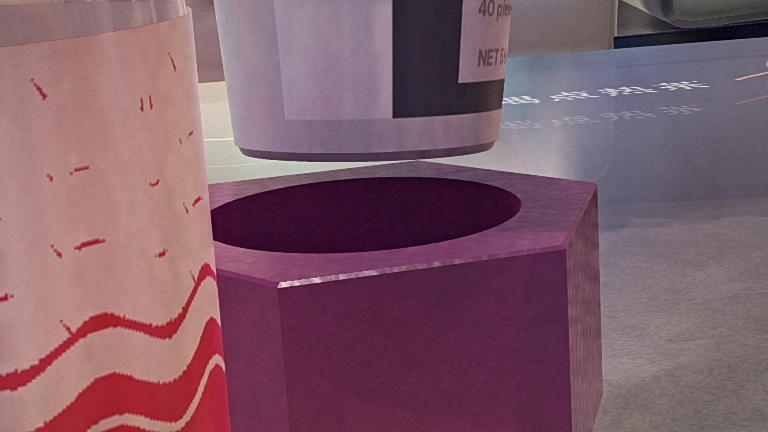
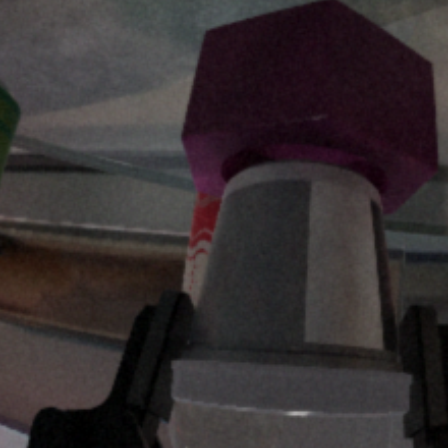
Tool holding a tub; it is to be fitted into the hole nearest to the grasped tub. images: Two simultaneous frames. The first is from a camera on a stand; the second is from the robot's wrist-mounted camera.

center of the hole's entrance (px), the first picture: [360, 210]
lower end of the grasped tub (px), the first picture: [367, 149]
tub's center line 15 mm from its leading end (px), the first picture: [365, 72]
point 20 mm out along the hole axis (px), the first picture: [353, 106]
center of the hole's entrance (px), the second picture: [303, 182]
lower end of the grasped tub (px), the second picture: [302, 196]
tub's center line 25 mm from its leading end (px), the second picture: [298, 268]
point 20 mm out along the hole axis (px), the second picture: [299, 234]
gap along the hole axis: 9.7 mm
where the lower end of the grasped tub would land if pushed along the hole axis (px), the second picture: [304, 169]
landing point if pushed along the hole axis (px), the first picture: [370, 197]
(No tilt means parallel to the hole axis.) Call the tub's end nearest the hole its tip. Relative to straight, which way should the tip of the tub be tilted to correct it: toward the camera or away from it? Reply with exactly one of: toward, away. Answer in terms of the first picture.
away
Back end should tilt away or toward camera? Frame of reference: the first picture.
toward
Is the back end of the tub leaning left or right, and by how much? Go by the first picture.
Right, 2°
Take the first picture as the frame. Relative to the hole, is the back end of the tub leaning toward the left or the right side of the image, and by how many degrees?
Toward the right side, 2 degrees
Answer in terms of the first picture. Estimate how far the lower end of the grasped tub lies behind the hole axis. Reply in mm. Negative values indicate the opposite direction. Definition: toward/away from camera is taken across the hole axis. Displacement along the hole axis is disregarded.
11.4
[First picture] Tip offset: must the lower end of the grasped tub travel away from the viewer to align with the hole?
no
